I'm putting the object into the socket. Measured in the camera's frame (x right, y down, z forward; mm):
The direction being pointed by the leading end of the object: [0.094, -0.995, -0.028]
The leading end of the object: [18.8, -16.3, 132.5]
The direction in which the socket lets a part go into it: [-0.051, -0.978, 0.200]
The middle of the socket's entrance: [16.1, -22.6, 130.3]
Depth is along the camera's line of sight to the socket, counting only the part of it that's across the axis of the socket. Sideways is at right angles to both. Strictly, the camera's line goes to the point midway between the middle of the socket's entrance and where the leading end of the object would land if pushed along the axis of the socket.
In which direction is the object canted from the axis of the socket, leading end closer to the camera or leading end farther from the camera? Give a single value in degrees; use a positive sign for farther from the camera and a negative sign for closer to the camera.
-12
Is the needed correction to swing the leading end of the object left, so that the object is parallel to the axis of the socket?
Yes
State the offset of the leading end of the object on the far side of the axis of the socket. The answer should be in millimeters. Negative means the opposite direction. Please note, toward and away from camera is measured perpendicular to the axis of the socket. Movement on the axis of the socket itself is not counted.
3.8
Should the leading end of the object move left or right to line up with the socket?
Left
